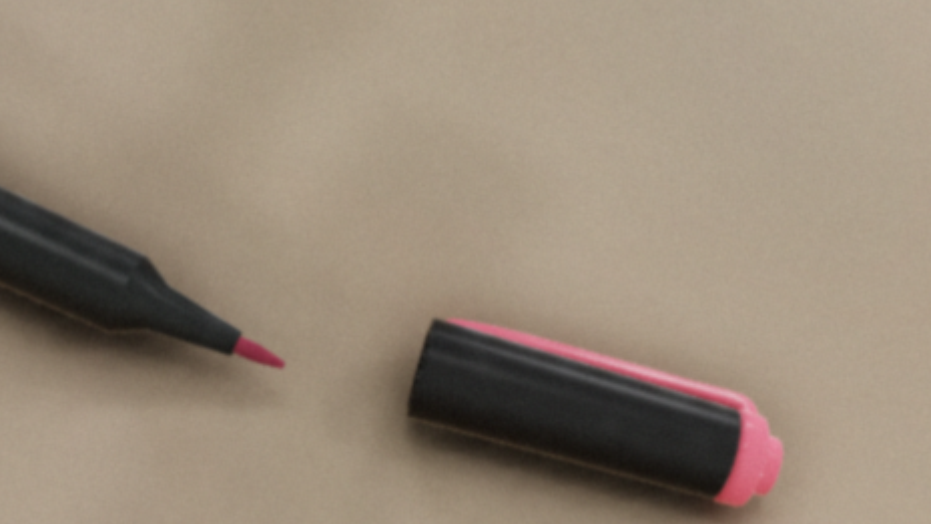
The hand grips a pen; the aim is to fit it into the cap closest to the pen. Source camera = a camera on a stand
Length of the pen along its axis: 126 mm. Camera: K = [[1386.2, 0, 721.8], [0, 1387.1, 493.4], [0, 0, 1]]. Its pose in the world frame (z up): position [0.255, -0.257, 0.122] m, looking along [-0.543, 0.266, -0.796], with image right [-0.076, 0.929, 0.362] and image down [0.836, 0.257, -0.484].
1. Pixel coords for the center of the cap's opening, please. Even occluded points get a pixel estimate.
(419, 367)
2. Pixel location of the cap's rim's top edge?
(430, 325)
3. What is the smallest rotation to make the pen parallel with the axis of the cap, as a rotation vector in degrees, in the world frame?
[6, 0, 7]
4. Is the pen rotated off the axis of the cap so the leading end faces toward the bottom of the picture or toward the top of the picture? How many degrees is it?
down, 10°
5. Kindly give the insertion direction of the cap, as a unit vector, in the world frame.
[0.00, 1.00, 0.00]
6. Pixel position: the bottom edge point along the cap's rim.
(407, 408)
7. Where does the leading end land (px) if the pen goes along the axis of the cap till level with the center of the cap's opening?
(409, 400)
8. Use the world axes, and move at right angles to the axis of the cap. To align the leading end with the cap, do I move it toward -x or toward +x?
-x
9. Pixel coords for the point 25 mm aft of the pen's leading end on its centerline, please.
(32, 250)
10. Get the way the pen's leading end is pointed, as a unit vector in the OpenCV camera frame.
[0.87, 0.41, 0.28]
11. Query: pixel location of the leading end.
(284, 366)
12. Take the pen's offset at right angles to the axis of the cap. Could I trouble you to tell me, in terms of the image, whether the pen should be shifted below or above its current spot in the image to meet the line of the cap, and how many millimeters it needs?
Above, 3.6 mm
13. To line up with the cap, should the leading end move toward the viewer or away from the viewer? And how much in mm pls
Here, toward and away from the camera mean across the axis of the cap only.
Can't tell exactly from this view: probably between 12.0 mm toward and 9.0 mm away. I'd look again from closer, or from another side.
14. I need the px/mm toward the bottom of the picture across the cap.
9.9
